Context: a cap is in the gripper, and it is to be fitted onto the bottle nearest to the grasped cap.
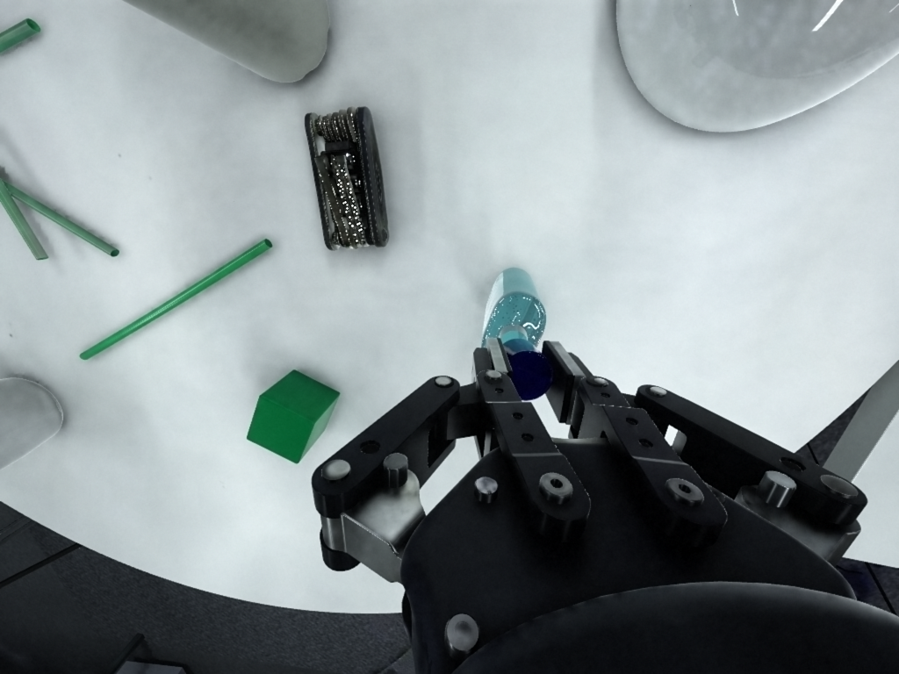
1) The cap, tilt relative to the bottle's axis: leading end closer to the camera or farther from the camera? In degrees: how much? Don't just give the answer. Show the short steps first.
Leading end at (516, 359)
20 mm back along its center line: (524, 371)
If it were straight, that would be at (518, 377)
The difference has a component of 4.6 px closer to the camera
At about 1.98 px/mm, that's 4.6 / 1.98 = 2.3 mm
Its tail end leans asin(2.3 / 20) = 7° that way, so its leading end points farther from the camera
=> 7° farther
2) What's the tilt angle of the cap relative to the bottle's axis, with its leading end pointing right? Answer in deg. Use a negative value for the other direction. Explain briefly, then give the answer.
Leading end at (516, 359)
20 mm back along its center line: (524, 371)
If it were straight, that would be at (518, 377)
The difference has a component of 6.0 px right
At about 2.24 px/mm, that's 6.0 / 2.24 = 2.7 mm
Its tail end leans asin(2.7 / 20) = 8° that way, so its leading end points left
=> -8
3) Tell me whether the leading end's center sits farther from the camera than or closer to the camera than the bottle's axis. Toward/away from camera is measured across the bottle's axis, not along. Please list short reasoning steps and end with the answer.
Leading end at (516, 359), bottle at (512, 337)
Gap along the axis ≈ 15.5 mm
Pushed straight on, it lands at (515, 348)
Its miss has a component of 10.7 px farther from the camera
Scale that way ≈ 1.7 px/mm
Offset = 10.7 / 1.7 = 6.3 mm
=> farther
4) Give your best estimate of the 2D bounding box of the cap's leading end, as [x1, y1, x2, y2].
[495, 338, 538, 379]
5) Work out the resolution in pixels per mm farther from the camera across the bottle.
1.7
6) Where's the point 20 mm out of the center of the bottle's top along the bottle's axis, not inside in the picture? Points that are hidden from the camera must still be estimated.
(513, 351)
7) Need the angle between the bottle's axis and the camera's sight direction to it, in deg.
20
